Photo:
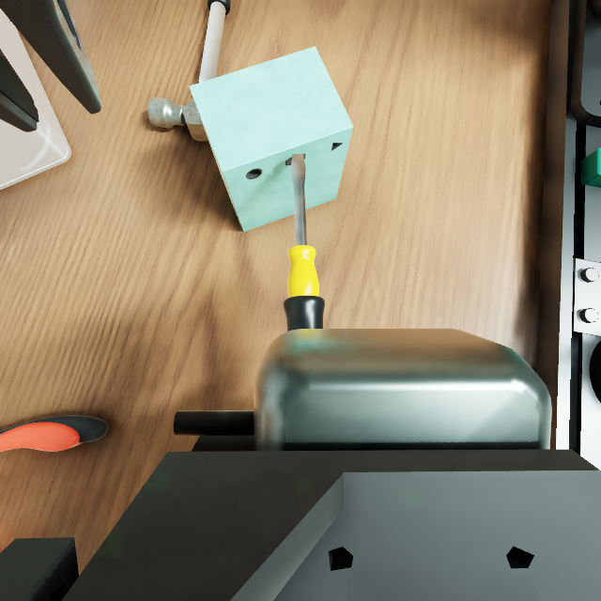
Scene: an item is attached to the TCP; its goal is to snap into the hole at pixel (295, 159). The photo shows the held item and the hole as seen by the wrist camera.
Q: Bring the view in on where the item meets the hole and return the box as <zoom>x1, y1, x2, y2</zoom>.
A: <zoom>230, 110, 360, 240</zoom>
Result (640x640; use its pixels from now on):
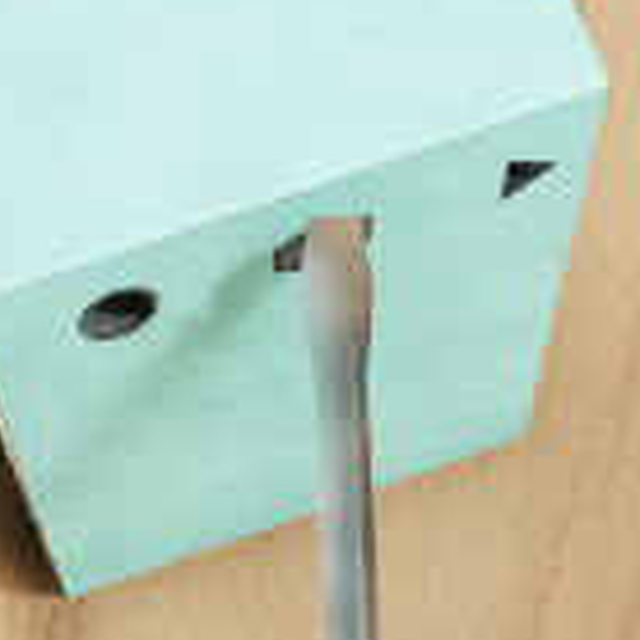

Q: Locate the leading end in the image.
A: (333,218)

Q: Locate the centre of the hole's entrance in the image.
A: (323,244)

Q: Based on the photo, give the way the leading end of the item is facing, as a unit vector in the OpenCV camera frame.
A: [-0.04, -0.98, 0.18]

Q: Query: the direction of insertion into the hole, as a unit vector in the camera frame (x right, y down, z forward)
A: [-0.37, -0.91, 0.18]

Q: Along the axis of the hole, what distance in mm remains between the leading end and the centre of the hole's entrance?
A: 3.8 mm

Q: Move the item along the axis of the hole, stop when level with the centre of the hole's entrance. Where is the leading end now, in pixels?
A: (319,185)

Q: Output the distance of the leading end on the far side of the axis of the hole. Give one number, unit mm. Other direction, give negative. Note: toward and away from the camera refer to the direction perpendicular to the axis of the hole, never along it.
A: -9.8

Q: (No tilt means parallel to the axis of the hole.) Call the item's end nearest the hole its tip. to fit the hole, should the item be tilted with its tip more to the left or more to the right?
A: left

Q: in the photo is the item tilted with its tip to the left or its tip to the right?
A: right

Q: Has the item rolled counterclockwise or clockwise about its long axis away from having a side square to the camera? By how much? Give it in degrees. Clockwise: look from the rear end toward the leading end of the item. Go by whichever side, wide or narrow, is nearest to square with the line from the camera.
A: Can't tell exactly from this view: somewhere between 16.0 degrees clockwise and 14.0 degrees counterclockwise. I'd look again from closer, or from another side.
